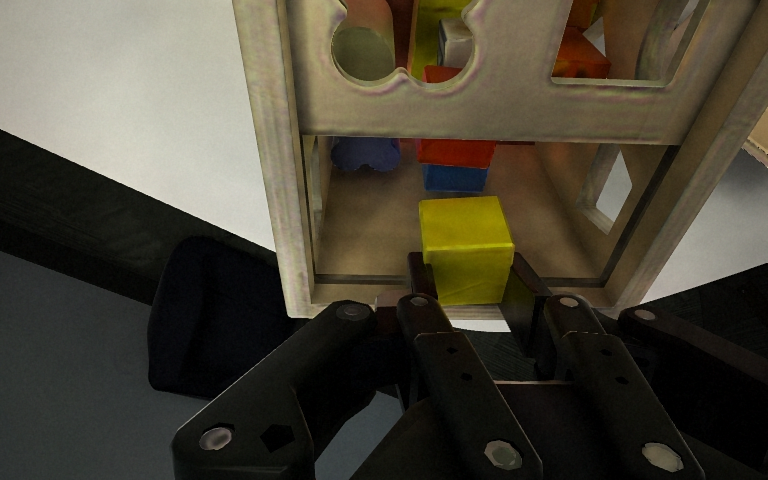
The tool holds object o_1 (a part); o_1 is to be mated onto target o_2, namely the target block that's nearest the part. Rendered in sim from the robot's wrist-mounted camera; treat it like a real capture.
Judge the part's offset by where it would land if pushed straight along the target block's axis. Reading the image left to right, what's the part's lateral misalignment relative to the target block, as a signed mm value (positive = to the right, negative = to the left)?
-5.9 mm
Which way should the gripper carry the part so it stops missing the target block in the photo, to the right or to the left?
It should carry it to the right.
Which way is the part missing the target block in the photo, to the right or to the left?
It's missing it to the left.
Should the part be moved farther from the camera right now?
Yes
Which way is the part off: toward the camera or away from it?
Toward the camera, 2.7 mm.
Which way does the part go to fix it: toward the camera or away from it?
Away from the camera, 2.7 mm.
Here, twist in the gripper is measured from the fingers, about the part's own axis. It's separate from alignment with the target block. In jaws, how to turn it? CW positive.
+6°
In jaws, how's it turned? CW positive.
-6°
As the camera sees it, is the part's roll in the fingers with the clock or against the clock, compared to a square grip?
against the clock
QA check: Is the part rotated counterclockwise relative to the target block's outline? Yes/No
Yes
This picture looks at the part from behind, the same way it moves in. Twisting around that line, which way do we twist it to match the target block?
Clockwise.
